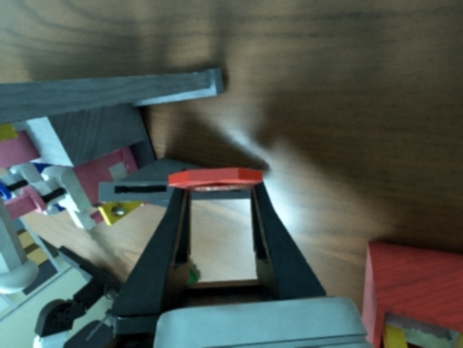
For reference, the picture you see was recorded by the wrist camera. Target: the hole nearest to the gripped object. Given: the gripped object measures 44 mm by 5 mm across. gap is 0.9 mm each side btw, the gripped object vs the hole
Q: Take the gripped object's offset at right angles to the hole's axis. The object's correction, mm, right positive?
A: -5.4 mm
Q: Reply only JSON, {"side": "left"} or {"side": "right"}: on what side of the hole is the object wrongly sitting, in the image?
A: {"side": "right"}
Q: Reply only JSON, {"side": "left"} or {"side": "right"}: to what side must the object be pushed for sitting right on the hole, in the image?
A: {"side": "left"}
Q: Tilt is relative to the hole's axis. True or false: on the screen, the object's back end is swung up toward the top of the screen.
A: True
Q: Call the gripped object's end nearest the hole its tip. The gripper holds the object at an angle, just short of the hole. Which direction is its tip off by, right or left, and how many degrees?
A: Right, 3 degrees
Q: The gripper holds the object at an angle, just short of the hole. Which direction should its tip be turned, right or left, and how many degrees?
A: Left, 3 degrees
